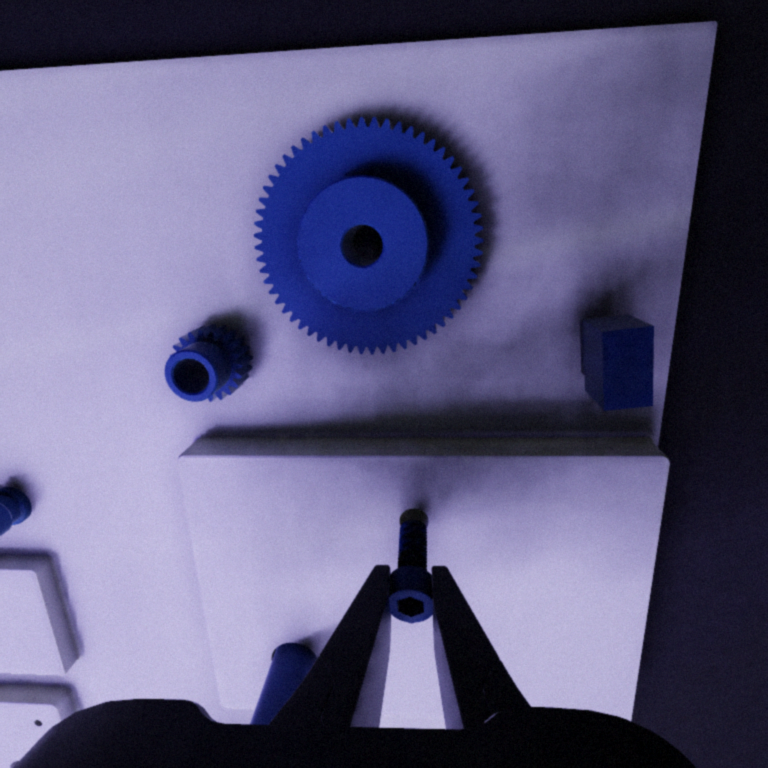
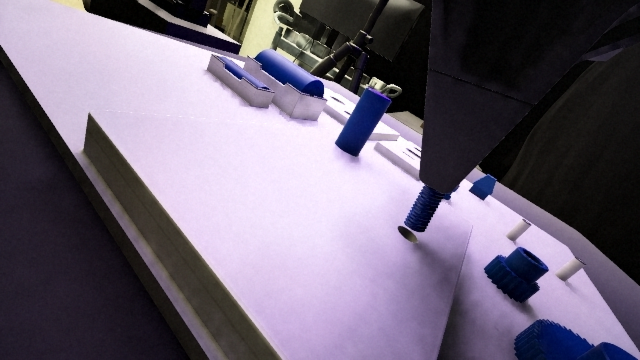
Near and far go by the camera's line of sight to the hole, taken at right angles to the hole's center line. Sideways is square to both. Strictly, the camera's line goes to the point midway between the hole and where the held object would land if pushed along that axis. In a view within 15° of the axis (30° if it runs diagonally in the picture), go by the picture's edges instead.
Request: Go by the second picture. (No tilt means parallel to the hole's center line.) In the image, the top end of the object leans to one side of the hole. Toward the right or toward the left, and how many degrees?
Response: Toward the left, 9°
